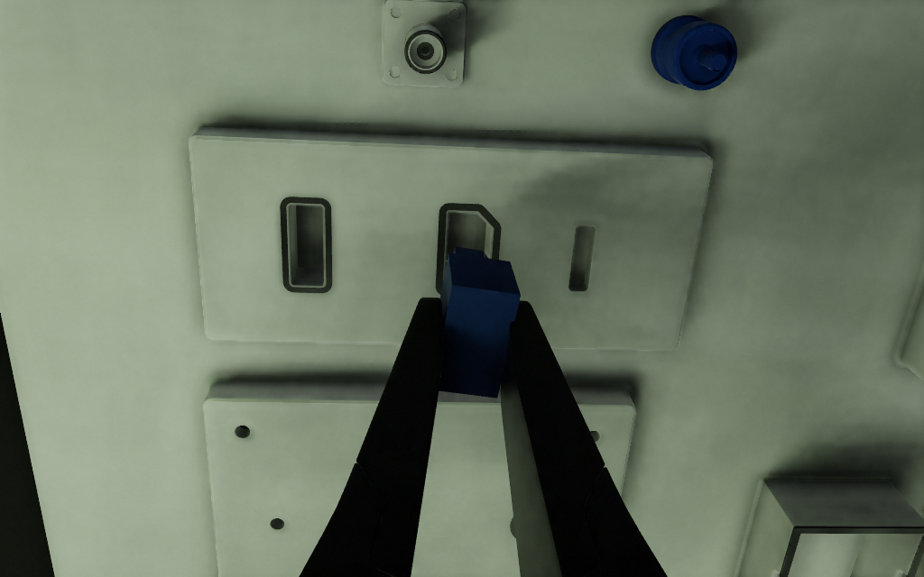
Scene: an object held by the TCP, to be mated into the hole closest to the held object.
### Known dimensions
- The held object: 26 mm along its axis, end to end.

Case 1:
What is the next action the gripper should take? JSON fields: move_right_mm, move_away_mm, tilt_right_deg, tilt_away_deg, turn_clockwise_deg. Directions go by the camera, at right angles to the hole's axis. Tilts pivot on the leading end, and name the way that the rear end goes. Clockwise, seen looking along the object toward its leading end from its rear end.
{"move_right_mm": 1.8, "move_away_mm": -0.2, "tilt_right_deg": 0, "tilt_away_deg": 1, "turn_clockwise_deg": 0}
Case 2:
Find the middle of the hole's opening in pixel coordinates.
(468, 251)
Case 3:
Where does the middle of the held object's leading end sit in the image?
(466, 286)
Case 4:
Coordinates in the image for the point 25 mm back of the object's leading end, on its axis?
(475, 340)
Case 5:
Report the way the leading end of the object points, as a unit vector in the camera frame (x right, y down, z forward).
[-0.06, -0.40, 0.92]
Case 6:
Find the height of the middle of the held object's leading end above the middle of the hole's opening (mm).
19 mm
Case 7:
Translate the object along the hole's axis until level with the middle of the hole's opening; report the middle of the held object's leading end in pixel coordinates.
(461, 253)
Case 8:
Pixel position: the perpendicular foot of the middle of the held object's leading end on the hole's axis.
(474, 283)
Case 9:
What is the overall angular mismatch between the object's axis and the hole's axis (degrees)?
1 degree
